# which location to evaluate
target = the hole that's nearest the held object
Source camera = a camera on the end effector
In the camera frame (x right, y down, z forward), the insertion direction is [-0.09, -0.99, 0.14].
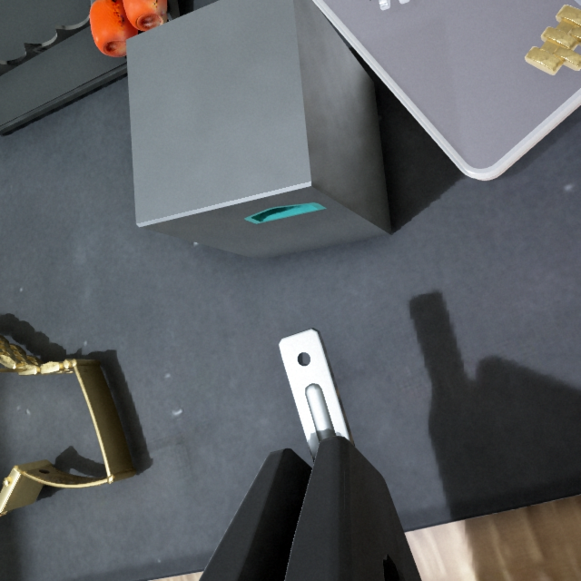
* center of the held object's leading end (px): (297, 332)
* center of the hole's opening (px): (281, 212)
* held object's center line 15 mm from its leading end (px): (325, 428)
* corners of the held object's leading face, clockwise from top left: (276, 339), (316, 326), (318, 326), (278, 339)
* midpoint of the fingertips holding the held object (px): (326, 461)
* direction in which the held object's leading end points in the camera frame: [-0.29, -0.95, 0.16]
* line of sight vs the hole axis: 74°
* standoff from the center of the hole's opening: 19.9 mm
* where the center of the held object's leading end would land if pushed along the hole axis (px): (285, 208)
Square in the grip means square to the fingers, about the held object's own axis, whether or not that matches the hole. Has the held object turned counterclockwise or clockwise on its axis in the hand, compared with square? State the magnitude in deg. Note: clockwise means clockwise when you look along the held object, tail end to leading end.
clockwise, 5°
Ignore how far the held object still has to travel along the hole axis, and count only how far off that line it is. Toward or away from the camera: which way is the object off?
Toward the camera
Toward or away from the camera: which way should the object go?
Away from the camera
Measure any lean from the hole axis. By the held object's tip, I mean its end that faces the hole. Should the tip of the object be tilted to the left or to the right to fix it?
The tip should be tilted to the right.
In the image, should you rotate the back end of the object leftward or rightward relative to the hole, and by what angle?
Leftward, 11°
